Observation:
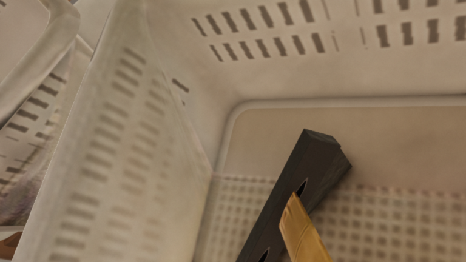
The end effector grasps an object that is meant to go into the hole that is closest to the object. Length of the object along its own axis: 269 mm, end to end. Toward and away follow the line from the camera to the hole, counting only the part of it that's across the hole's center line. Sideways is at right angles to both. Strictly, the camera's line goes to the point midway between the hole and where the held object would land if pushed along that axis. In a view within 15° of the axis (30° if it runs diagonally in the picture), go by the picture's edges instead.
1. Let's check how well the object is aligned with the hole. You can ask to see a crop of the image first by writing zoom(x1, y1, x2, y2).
zoom(180, 92, 350, 262)
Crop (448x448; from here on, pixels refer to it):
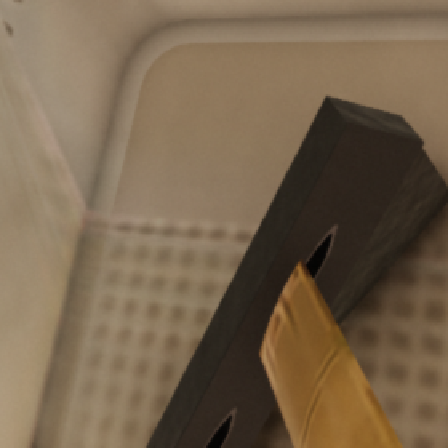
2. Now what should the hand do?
Swing the object's back end 13.1 deg further from the camera, pivoting on its leading end. Shift the object 12 mm to the right and 15 mm further from the camera. Then slide it straight in.
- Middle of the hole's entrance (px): (307, 275)
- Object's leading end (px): (280, 307)
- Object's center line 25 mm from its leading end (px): (301, 354)
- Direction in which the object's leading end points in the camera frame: [-0.09, -0.31, 0.95]
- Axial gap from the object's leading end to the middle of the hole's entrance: 22 mm
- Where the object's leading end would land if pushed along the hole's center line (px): (257, 261)
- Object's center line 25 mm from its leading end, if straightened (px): (311, 368)
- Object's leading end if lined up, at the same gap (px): (333, 321)
